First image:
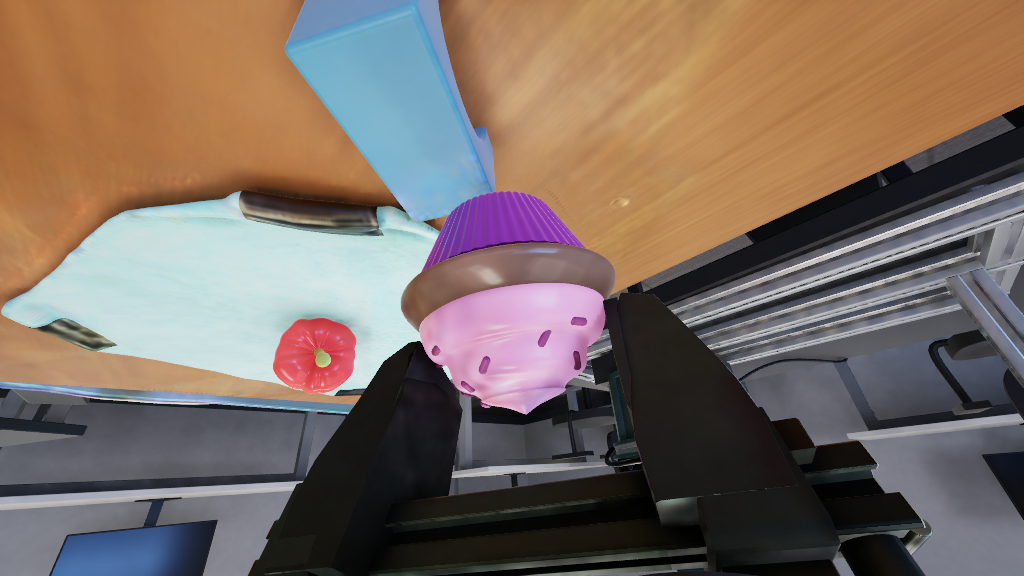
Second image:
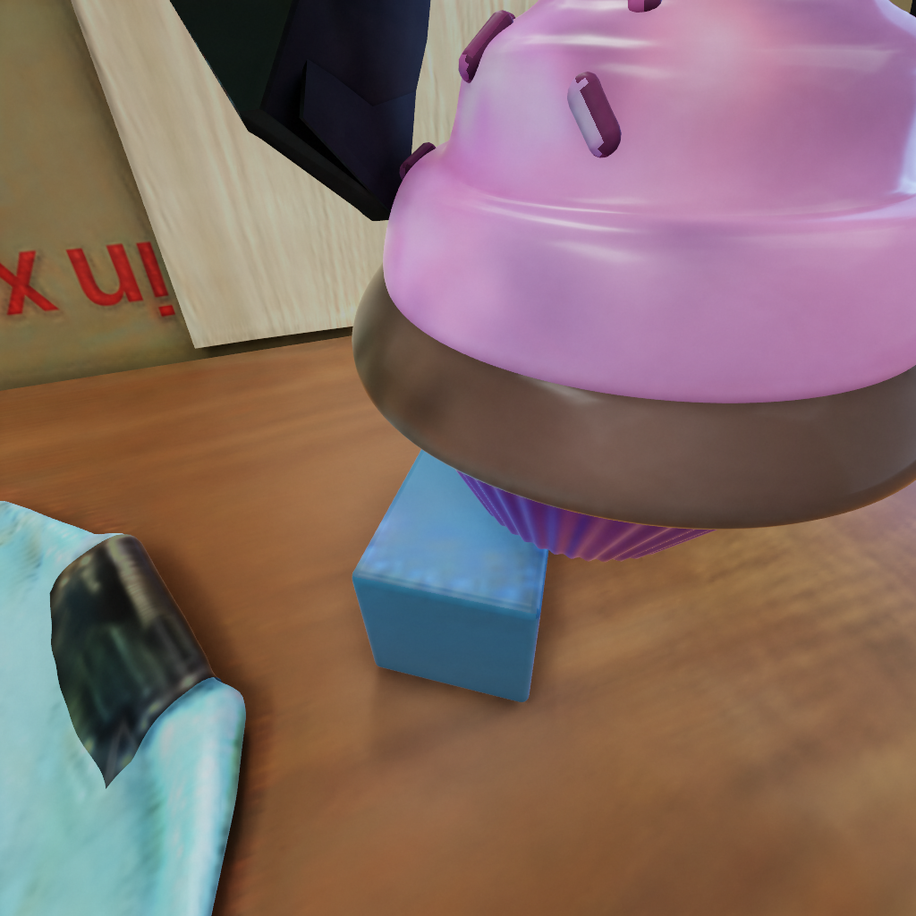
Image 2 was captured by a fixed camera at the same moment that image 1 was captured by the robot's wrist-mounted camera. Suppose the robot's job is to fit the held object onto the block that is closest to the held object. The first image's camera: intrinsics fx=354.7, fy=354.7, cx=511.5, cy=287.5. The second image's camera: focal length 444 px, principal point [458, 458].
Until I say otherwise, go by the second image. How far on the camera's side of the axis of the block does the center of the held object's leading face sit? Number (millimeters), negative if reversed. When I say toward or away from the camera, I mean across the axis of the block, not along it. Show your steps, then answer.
The second image: leading end at [578, 474], block at [480, 473]
The first image: leading end at [498, 222], block at [414, 147]
Let g be the gap along the axis, d the offset away from the second image's camera, and s the offset to the right in the second image
s ≈ 16.0 mm
In the second image it looks -0.1 mm out along the axis: 0.78 g + 0.63 d - 0.07 s = -0.1
In the first image it looks 15.6 mm out along the axis: 0.64 g - 0.62 d - 0.45 s = 15.6
Solving: g = 16.9 mm, d = -19.3 mm
Answer: 19.3
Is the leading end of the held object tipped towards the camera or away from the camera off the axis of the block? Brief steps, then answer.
If it were straight, the held object would be seen about 52° from end-on
It's seen about 45° from end-on
Its tail end leans 52 - 45 = 7° towards the camera, so its leading end points away from the camera
Answer: Away
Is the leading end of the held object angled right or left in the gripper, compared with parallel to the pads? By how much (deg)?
Right, 1°
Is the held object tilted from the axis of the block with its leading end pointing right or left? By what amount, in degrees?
Left, 1°
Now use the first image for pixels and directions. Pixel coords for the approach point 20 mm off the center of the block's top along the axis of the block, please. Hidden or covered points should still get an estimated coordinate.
[409, 202]
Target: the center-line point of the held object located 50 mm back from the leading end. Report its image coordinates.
[524, 404]
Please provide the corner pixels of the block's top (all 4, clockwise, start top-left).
[279, 51], [414, 4], [497, 206], [414, 225]
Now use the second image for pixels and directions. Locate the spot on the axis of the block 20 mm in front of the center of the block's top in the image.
[481, 385]
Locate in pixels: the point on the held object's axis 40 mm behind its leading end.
[663, 119]
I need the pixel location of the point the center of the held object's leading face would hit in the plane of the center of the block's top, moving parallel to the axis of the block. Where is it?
[564, 555]
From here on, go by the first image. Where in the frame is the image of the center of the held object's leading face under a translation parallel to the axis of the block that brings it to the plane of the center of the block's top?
[495, 178]
